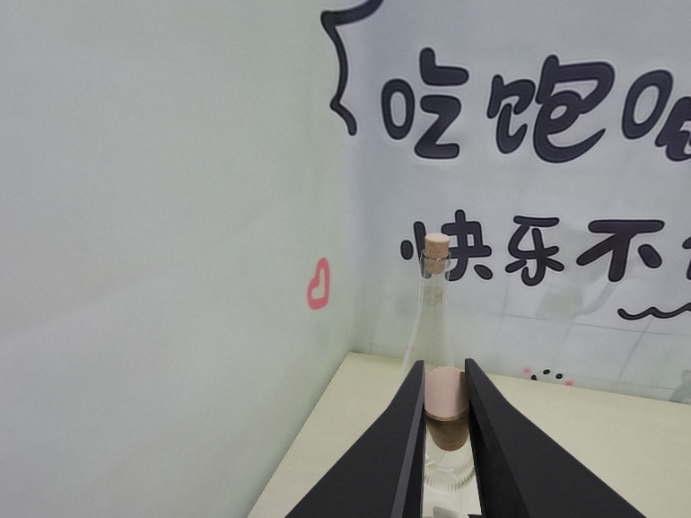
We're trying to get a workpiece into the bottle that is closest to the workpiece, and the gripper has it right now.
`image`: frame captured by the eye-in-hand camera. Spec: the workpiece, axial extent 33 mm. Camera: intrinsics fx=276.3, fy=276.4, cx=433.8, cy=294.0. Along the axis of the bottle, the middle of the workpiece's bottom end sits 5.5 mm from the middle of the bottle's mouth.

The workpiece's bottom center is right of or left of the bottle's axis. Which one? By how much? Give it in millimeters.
1 mm right
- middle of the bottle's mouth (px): (447, 440)

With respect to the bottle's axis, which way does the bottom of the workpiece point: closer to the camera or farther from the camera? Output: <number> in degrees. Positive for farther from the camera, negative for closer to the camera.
8.5

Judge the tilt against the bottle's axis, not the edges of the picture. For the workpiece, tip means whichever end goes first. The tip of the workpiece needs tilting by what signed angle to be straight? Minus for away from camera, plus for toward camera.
+8.5°
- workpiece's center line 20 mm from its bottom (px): (447, 408)
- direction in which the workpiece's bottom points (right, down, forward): [0.08, 0.78, 0.62]
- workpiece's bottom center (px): (449, 432)
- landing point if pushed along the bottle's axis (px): (448, 439)

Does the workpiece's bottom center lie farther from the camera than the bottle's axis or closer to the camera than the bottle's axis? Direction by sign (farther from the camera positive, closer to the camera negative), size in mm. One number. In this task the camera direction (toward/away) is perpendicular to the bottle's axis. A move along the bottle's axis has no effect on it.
1
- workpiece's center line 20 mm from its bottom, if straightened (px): (454, 403)
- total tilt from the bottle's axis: 10.8°
